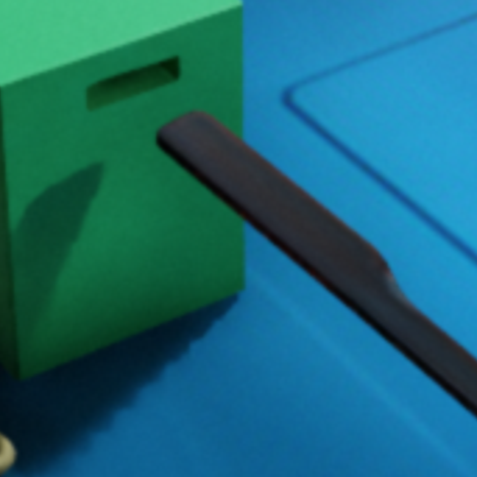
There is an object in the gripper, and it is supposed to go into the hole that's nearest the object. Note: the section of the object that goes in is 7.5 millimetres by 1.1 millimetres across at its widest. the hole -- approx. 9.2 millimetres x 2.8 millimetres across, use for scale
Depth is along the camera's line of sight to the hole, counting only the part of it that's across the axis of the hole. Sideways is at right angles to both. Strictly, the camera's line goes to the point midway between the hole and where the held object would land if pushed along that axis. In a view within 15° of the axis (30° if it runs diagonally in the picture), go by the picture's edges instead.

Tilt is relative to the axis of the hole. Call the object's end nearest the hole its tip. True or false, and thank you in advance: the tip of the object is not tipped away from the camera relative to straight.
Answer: True
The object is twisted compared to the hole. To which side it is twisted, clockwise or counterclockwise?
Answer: Clockwise
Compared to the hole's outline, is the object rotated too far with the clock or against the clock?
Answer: with
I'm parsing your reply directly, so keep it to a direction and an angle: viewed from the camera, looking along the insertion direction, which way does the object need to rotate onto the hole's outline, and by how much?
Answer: counterclockwise 11°
